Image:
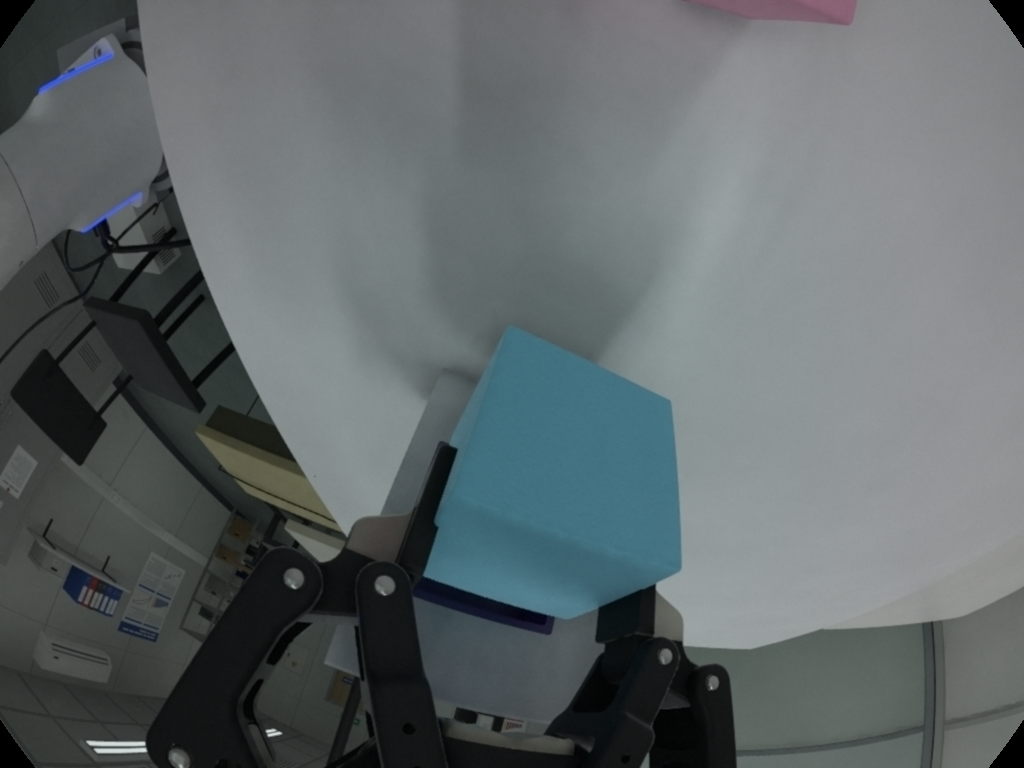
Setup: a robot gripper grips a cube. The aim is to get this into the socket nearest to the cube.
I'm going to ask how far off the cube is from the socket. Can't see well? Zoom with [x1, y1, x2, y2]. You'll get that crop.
[290, 370, 650, 730]
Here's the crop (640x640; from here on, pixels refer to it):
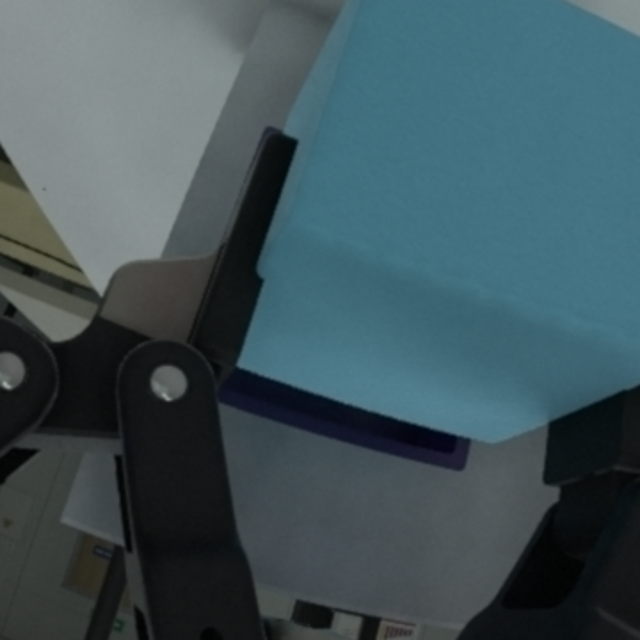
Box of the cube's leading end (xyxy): [203, 108, 524, 445]
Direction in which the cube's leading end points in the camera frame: [-0.37, 0.62, 0.69]
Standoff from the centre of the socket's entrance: 21 mm

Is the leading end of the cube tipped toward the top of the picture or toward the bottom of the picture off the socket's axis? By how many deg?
5° down

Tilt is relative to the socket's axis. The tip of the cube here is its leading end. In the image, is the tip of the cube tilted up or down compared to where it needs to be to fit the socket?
down
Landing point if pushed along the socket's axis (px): [359, 297]
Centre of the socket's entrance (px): [359, 295]
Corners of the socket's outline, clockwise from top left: [274, 140], [499, 221], [453, 455], [189, 375]

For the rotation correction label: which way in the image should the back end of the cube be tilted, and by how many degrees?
Left, 4°

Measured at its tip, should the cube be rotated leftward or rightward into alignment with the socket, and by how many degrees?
Rightward, 4°
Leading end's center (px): [386, 272]
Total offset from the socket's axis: 1 mm
